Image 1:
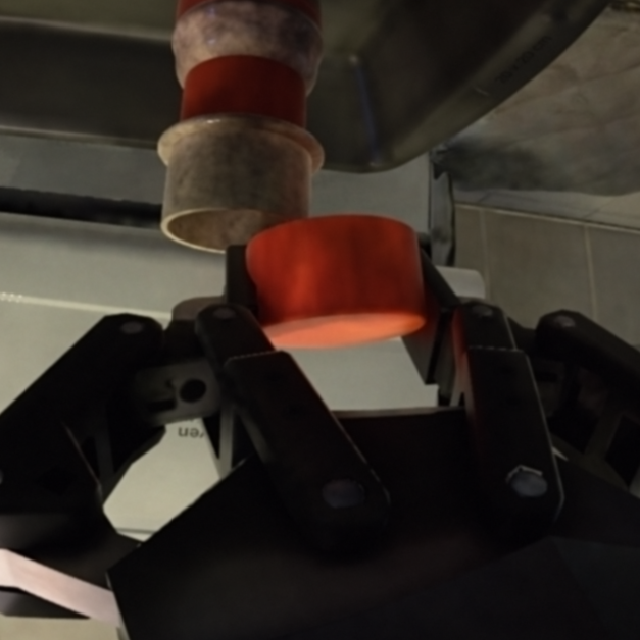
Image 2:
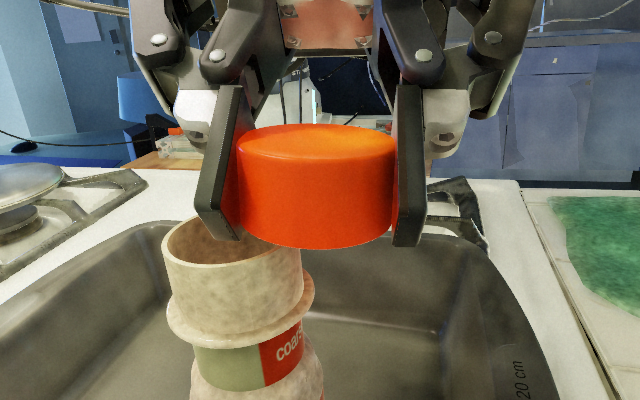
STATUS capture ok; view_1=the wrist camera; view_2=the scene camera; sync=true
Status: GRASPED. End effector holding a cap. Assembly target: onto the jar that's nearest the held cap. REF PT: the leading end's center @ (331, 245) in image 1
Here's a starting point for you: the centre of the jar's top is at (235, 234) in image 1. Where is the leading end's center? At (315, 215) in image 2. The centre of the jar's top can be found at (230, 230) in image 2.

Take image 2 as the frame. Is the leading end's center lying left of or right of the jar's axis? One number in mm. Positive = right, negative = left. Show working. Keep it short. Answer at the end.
Leading end at (315, 215), jar at (230, 230)
Gap along the axis ≈ 2.6 mm
Pushed straight on, it lands at (316, 223)
Its miss has a component of 86.1 px right
Scale that way ≈ 3.48 px/mm
Offset = 86.1 / 3.48 = 24.7 mm
Answer: 24.7
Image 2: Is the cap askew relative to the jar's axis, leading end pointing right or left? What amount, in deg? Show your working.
Leading end at (315, 215)
20 mm back along its center line: (317, 147)
If it were straight, that would be at (310, 147)
The difference has a component of 6.8 px right
At about 3.67 px/mm, that's 6.8 / 3.67 = 1.9 mm
Its rear end leans asin(1.9 / 20) = 5° that way, so its leading end points left
Answer: 5° left
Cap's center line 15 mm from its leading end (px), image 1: (336, 303)
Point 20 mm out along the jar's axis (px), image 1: (230, 310)
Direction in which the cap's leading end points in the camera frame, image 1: [-0.01, -0.93, 0.36]
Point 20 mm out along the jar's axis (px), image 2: (219, 164)
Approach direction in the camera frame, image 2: [0.07, 0.92, 0.38]
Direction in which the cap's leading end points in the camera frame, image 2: [-0.02, 0.93, 0.36]
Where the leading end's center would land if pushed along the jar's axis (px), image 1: (331, 235)
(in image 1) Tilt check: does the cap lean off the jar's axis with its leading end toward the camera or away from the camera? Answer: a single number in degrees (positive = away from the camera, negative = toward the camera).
2
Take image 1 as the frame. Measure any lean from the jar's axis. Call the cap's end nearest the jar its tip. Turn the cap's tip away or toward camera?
toward
